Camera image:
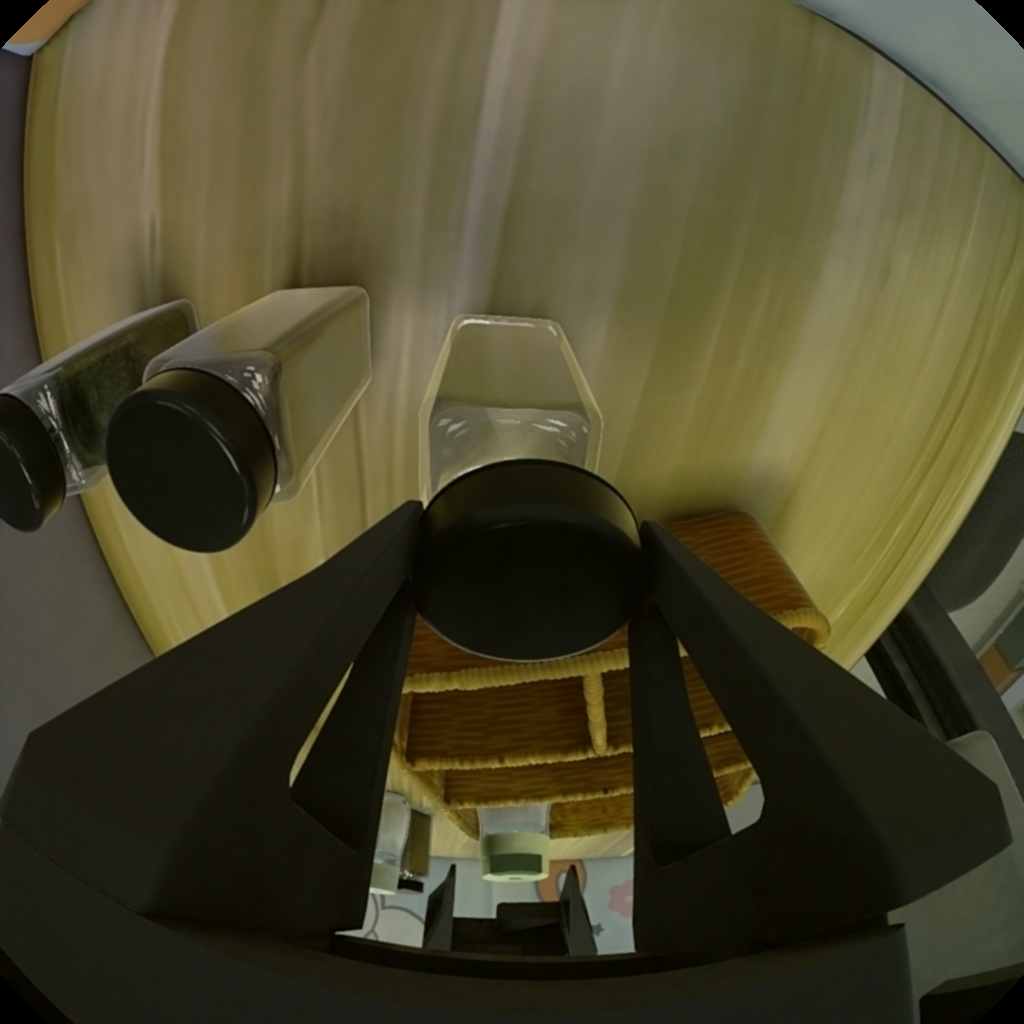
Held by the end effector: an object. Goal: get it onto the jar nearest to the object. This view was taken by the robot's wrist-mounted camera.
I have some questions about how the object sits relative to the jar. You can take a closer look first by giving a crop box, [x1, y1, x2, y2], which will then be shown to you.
[350, 320, 710, 680]
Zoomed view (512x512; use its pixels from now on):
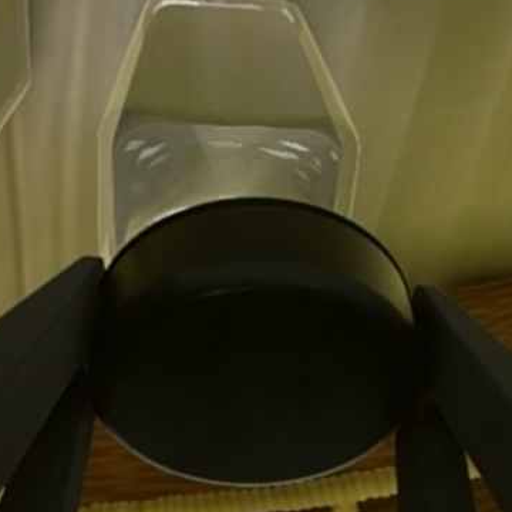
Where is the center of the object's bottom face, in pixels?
(253, 325)
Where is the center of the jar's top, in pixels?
(224, 308)
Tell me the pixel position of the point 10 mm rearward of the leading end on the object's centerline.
(254, 381)
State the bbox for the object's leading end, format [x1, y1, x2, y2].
[95, 194, 409, 420]
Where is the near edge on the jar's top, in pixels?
(217, 193)
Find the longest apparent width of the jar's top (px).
261
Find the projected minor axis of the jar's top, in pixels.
203
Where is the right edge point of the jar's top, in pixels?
(355, 302)
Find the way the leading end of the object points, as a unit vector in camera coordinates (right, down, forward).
[0.00, -0.66, 0.75]
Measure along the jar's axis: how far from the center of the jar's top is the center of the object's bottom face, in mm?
4 mm
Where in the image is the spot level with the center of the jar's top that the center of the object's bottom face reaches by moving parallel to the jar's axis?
(251, 305)
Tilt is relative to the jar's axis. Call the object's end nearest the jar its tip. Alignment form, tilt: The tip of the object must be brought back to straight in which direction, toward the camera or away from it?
The tip must be brought back 5° away from the camera.
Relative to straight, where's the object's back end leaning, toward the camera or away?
It's leaning away from the camera.
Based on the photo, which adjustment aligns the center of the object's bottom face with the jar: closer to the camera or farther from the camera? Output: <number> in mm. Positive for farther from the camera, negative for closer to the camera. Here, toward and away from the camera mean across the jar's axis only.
0
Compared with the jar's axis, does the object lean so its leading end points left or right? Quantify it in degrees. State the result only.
1° right
